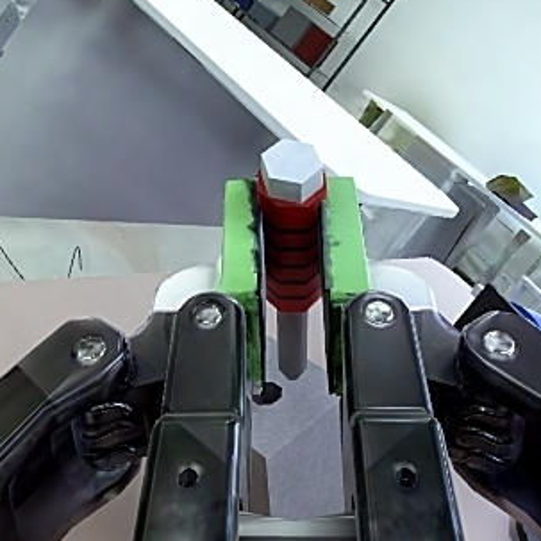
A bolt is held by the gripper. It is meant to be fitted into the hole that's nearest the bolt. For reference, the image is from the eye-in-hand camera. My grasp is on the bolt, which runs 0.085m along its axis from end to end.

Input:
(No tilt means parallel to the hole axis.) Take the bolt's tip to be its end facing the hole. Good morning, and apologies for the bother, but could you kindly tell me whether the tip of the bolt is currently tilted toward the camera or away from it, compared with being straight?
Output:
Away
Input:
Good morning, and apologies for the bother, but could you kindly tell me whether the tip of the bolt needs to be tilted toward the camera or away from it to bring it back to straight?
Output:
Toward
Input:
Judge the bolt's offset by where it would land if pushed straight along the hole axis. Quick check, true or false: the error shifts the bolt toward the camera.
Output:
True
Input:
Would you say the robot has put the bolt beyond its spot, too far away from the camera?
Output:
No
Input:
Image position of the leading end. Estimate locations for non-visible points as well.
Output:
[292, 372]
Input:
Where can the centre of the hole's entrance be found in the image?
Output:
[265, 393]
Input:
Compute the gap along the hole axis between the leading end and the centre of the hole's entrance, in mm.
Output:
7.7 mm
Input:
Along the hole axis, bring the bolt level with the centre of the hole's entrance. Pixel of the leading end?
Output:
[294, 396]
